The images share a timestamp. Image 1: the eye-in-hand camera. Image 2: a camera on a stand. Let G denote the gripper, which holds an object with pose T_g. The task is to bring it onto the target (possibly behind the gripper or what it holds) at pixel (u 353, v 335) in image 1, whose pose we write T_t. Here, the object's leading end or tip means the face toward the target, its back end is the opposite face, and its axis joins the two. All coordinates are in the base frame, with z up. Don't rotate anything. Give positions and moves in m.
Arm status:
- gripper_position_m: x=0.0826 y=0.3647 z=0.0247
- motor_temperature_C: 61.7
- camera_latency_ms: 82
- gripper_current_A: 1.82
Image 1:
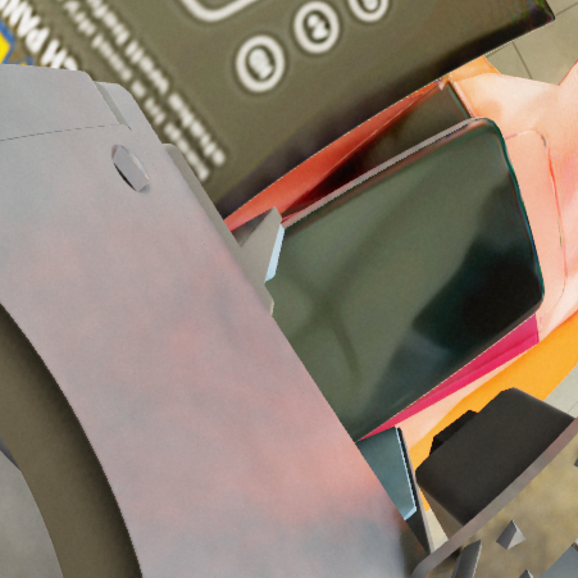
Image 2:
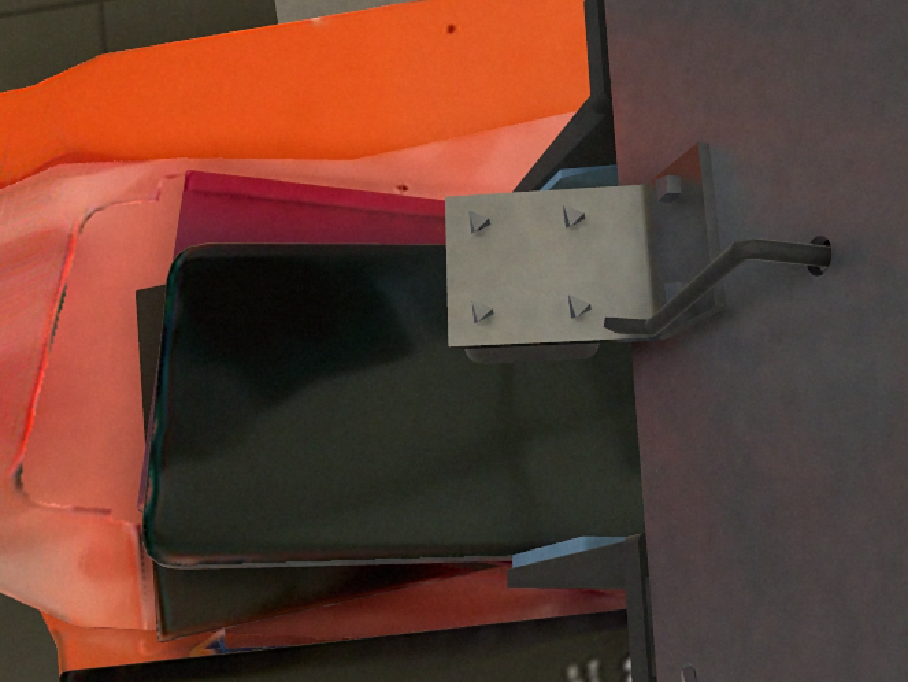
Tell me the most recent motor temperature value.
61.7 C

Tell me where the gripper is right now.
x=0.0826 y=0.3647 z=0.0247

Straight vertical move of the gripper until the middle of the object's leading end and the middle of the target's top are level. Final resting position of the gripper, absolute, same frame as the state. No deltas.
x=0.0826 y=0.3647 z=0.0186

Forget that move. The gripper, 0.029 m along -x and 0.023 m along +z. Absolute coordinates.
x=0.0536 y=0.3647 z=0.0477
